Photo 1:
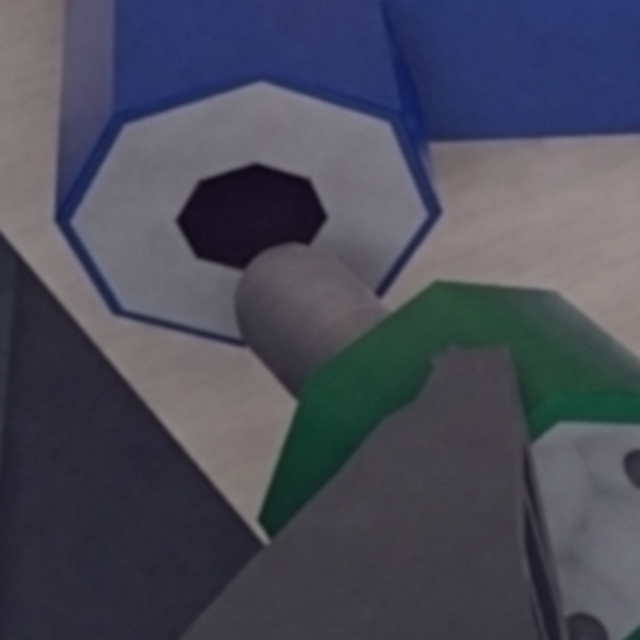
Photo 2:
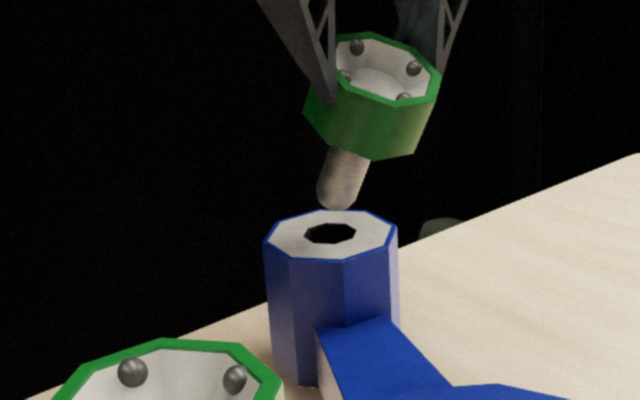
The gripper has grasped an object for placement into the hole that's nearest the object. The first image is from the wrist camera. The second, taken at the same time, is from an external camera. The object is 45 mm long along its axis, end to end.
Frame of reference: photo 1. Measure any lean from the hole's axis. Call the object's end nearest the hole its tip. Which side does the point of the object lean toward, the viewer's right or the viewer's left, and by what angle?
The viewer's left, 24°

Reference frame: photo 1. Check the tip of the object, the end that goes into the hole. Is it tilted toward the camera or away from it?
Away from it

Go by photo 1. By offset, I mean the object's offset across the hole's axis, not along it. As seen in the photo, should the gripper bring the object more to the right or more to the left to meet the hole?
It should bring it more to the left.

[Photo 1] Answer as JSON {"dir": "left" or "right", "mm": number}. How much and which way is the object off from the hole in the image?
{"dir": "right", "mm": 2}

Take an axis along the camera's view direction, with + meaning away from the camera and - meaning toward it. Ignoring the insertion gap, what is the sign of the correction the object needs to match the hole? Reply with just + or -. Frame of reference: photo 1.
+
